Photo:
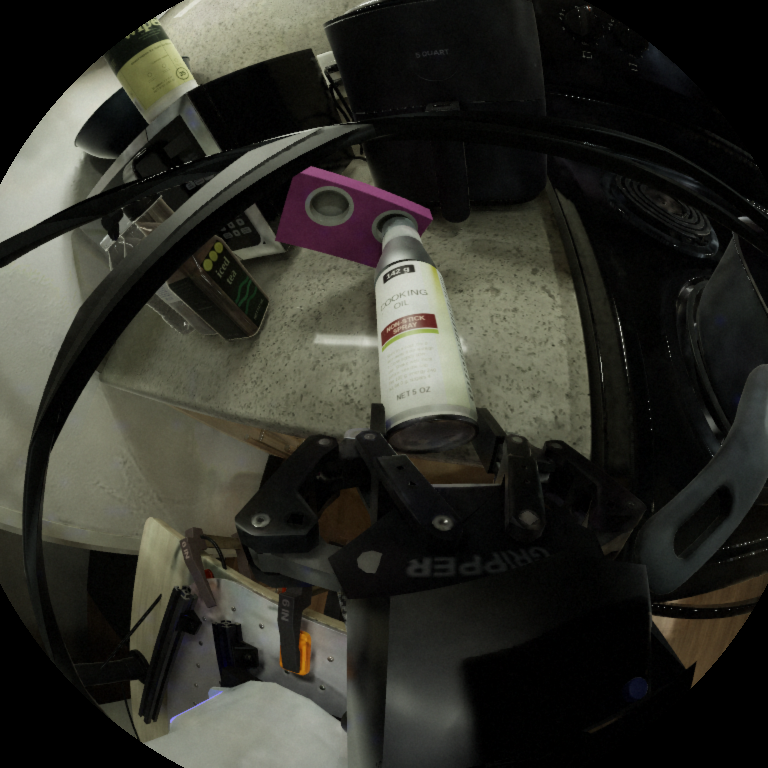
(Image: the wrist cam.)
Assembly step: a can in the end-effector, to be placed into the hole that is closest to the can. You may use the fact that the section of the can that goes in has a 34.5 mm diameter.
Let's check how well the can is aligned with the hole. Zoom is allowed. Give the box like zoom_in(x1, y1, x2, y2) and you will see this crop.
zoom_in(340, 190, 480, 330)
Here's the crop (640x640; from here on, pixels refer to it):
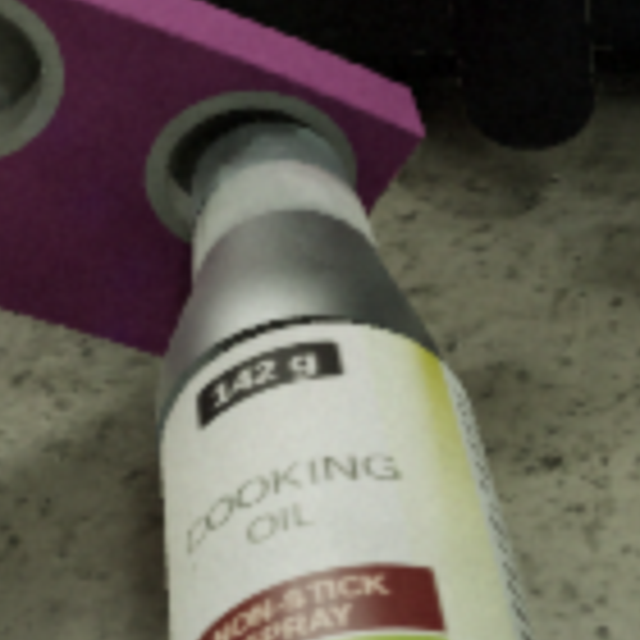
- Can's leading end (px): (269, 184)
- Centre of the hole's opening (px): (251, 177)
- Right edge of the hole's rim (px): (336, 168)
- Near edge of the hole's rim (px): (241, 107)
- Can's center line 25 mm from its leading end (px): (280, 243)
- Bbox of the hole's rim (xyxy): [165, 108, 336, 243]
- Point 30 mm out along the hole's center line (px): (261, 257)
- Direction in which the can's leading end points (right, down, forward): [-0.05, -0.86, 0.51]
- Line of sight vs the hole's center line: 33 deg
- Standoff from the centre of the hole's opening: 0.0012 m
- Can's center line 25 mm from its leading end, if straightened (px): (278, 250)
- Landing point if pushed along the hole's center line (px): (268, 181)
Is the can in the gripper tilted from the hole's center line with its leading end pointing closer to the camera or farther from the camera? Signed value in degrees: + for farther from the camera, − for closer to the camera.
+4
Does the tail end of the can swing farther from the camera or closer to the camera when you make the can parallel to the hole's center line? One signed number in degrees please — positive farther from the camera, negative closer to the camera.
+4
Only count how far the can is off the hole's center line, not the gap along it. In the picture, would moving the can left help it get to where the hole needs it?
Yes
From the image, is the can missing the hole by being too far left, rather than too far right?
No
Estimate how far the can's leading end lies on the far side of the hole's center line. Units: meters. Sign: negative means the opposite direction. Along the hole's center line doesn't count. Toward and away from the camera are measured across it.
+0.0016
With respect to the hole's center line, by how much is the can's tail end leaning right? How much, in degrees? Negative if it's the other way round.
+1
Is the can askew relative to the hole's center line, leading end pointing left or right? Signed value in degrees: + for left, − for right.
+1
